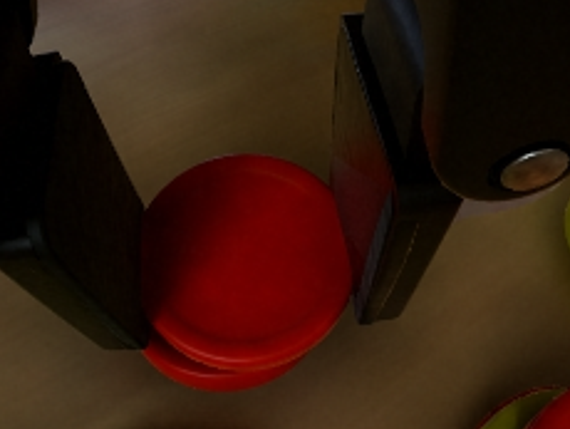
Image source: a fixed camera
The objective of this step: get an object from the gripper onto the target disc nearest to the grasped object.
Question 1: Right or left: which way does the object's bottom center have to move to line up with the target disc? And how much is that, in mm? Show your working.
Bottom at [245, 264], target disc at [223, 282]
Gap along the axis ≈ 4.2 mm
Pushed straight on, it lands at [247, 280]
Its miss has a component of 23.9 px right
Scale that way ≈ 6.56 px/mm
Offset = 23.9 / 6.56 = 3.6 mm
Final answer: Left, 3.6 mm

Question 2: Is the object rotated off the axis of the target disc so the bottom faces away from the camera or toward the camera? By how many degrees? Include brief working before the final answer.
Bottom at [245, 264]
10 mm back along its center line: [239, 237]
If it were straight, that would be at [239, 218]
The difference has a component of 15.9 px toward the camera
At about 5.81 px/mm, that's 15.9 / 5.81 = 2.7 mm
Its rear end leans asin(2.7 / 10) = 16° that way, so its bottom points away from the camera
Final answer: Away, 16 deg
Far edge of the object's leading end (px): [228, 171]
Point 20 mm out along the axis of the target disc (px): [206, 190]
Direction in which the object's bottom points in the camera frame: [0.01, 0.42, 0.91]
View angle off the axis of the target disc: 35 deg
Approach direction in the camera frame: [0.01, 0.65, 0.76]
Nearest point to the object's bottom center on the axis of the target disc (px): [220, 266]
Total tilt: 16 deg
